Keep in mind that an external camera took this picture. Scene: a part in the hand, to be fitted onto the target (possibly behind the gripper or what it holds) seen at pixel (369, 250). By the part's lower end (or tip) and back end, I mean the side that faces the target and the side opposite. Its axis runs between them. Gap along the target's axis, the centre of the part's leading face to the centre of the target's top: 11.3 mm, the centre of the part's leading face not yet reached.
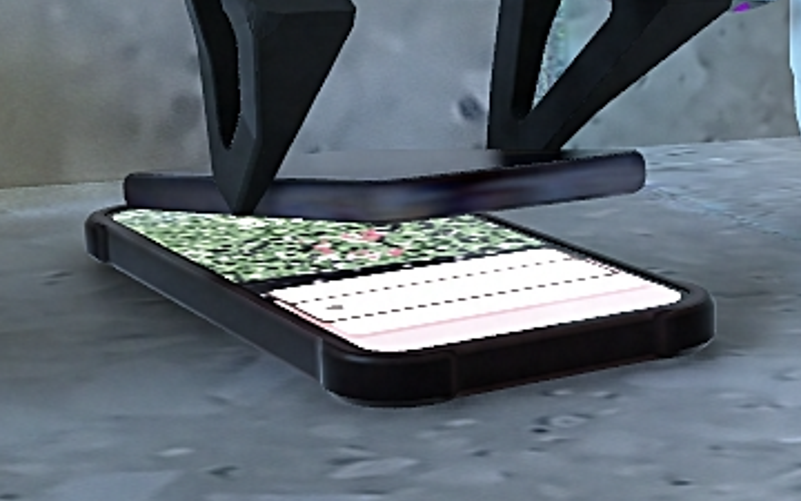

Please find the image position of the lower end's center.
(366, 201)

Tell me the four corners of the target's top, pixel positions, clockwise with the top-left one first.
(67, 213), (372, 175), (739, 296), (368, 360)

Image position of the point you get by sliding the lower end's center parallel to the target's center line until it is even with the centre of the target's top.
(368, 250)

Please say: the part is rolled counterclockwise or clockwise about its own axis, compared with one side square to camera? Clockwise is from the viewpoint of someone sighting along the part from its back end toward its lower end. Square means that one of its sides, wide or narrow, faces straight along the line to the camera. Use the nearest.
counterclockwise

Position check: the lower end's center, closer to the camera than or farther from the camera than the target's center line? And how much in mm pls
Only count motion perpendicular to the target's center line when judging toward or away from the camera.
Can't tell exactly from this view: somewhere between 8.0 mm closer and 2.0 mm farther. A closer look or another angle would help.

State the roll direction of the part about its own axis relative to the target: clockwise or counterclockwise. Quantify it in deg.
2° counterclockwise

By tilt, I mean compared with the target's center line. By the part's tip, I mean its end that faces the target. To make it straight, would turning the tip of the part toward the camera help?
No

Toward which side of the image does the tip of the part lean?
Right
